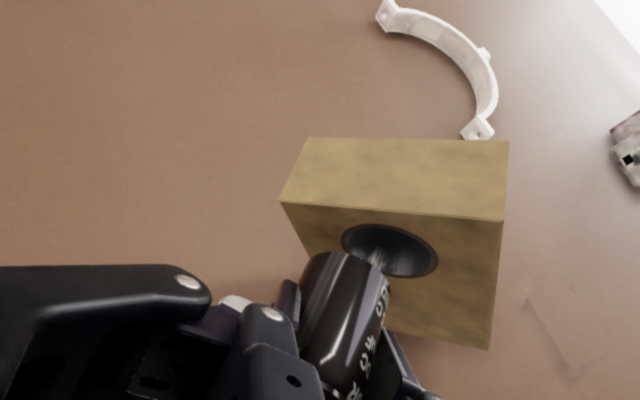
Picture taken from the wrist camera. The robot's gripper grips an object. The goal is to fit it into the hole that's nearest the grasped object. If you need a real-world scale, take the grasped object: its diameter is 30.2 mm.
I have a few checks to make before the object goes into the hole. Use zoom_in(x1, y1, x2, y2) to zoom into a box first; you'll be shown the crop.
zoom_in(230, 110, 510, 390)
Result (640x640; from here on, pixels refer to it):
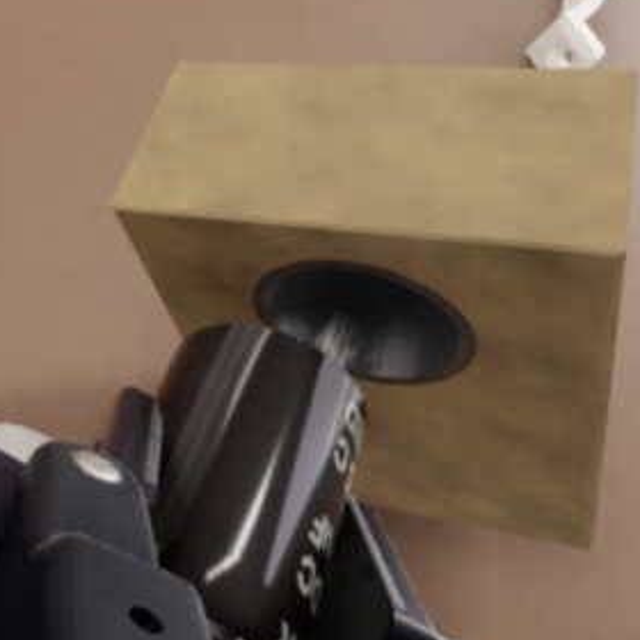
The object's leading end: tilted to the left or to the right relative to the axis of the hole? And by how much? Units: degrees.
right, 2 degrees
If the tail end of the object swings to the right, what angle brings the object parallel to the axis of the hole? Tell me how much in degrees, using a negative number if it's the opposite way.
2
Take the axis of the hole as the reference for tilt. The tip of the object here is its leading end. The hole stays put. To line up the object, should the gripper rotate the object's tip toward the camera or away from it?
Rotate the tip 11° toward the camera.
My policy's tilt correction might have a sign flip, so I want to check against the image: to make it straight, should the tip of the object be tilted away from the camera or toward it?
The tip should be tilted toward the camera.
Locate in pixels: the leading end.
(268, 390)
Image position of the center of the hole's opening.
(360, 326)
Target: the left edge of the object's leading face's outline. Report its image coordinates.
(174, 356)
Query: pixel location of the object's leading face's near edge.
(284, 327)
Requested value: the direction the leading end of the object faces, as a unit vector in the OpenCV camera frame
[0.34, -0.63, 0.70]
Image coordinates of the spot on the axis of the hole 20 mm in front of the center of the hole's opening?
(330, 443)
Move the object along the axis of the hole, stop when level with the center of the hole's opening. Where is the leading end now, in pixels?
(294, 306)
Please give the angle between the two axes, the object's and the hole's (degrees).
11 degrees
